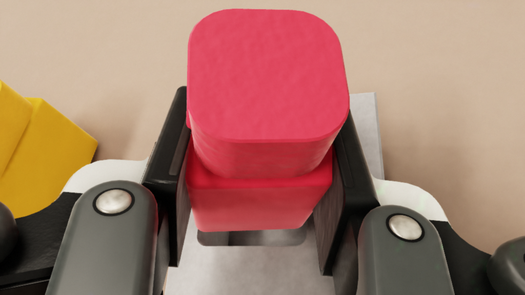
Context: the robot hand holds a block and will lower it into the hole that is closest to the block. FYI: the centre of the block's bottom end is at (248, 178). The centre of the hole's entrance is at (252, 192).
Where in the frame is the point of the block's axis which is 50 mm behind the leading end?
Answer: (265, 86)
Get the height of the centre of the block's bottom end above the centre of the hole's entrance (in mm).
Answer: 7 mm
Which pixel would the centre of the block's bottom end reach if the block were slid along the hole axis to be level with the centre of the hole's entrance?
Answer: (254, 187)
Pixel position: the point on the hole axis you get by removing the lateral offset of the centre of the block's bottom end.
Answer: (246, 183)
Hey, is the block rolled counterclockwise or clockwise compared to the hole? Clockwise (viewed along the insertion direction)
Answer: Counterclockwise
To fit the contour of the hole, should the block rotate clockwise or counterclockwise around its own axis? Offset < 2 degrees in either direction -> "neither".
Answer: Clockwise
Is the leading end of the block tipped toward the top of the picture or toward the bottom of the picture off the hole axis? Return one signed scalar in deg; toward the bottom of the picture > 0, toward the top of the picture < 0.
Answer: -4
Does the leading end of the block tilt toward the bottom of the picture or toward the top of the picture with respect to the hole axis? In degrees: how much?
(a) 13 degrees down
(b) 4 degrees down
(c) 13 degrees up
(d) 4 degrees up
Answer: d
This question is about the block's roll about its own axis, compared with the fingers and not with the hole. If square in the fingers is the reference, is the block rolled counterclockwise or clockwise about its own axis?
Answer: Counterclockwise
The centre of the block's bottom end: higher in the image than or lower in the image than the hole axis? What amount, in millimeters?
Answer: Higher, 1 mm
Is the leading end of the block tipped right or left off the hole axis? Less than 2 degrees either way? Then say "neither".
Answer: Left
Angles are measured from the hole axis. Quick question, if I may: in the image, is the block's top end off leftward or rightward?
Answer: It is off 18° rightward.
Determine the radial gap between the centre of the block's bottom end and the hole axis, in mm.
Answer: 2 mm
